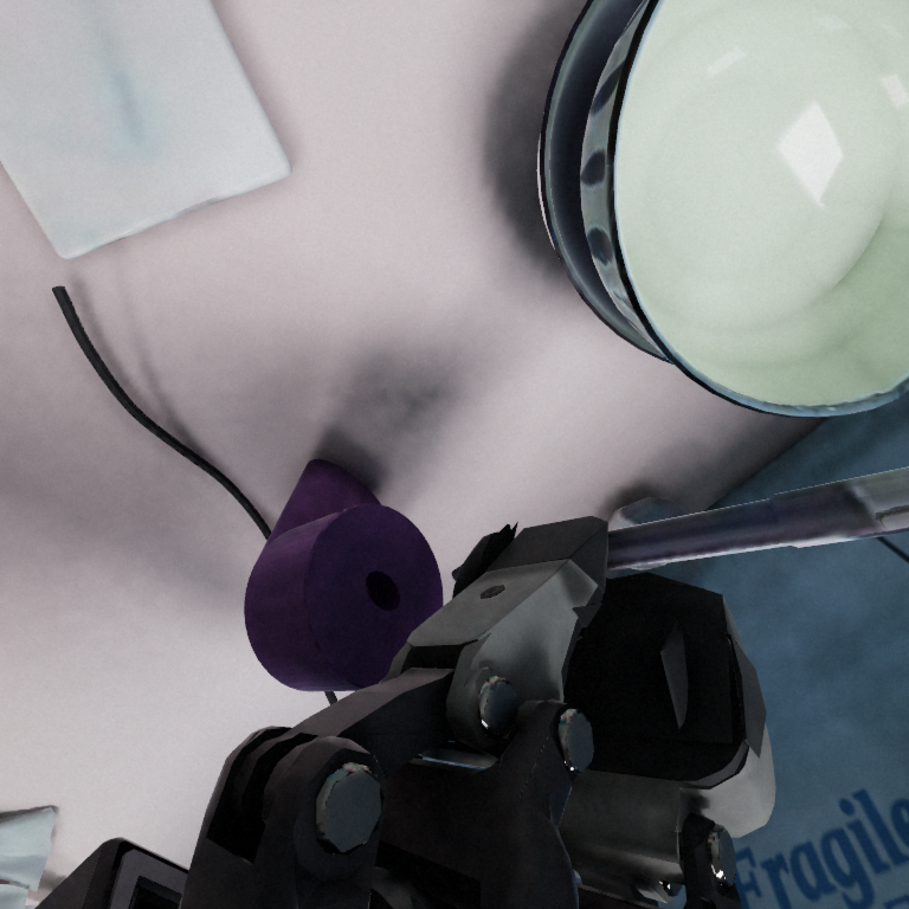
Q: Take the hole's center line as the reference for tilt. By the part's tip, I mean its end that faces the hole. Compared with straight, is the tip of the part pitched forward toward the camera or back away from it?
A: The tip is pitched back away from the camera.

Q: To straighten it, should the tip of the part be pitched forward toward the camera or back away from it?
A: The tip should be pitched forward toward the camera.

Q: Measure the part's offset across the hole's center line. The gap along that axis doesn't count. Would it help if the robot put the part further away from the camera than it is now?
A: No

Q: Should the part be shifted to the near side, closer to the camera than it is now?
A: Yes

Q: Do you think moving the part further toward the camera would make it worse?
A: No
